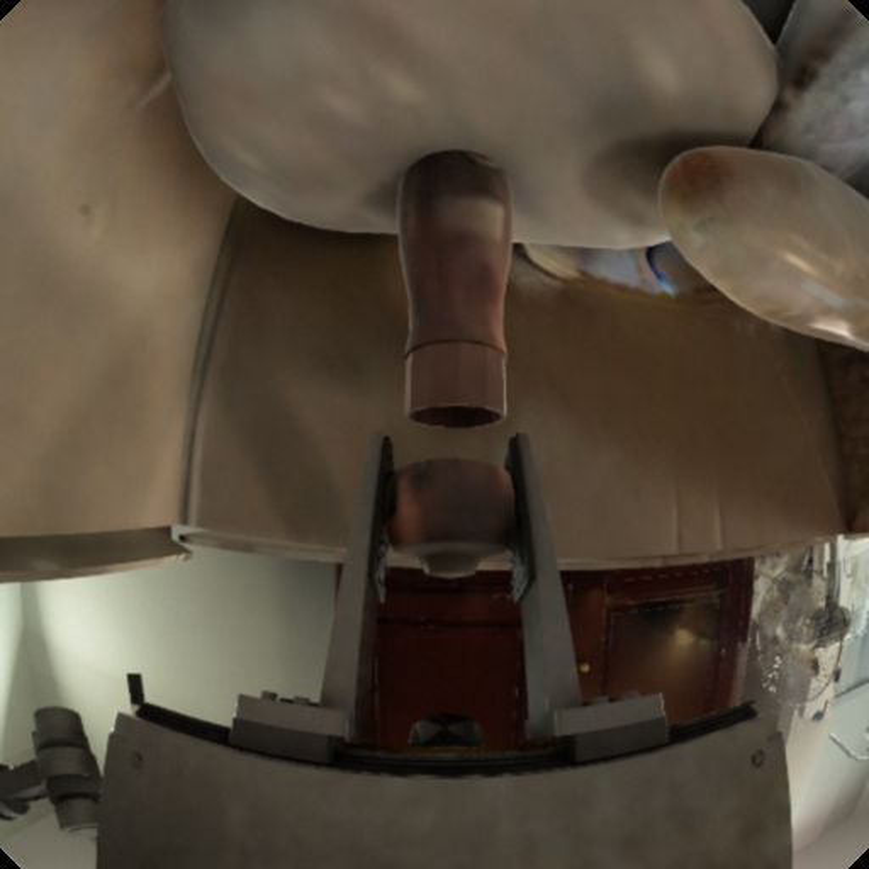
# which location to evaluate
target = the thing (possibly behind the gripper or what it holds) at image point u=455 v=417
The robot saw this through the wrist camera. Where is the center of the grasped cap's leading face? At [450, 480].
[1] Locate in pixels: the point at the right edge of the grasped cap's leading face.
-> [510, 480]
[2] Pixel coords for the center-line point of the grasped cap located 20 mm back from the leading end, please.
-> [450, 540]
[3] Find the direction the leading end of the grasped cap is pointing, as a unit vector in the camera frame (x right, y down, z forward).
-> [0.02, -0.90, 0.43]
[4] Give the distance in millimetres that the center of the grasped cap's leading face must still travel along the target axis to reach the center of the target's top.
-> 21 mm
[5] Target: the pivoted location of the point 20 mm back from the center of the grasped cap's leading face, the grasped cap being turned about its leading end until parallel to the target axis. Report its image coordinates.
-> [449, 541]
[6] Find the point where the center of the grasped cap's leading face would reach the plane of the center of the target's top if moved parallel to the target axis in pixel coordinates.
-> [451, 416]
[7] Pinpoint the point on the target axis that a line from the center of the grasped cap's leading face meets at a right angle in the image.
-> [455, 480]
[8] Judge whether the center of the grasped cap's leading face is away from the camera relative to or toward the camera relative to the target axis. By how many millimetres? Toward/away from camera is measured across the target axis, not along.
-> Hard to tell from this view: probably between 9 mm toward and 2 mm away. I'd look again from closer, or from another side.
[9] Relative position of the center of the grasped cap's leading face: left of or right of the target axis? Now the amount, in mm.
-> left, 2 mm
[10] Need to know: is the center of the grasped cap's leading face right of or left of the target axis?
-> left
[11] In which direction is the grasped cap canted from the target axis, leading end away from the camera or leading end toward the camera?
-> away
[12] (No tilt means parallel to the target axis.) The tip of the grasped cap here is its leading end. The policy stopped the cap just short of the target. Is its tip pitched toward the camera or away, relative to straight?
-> Its tip is pitched away from the camera.
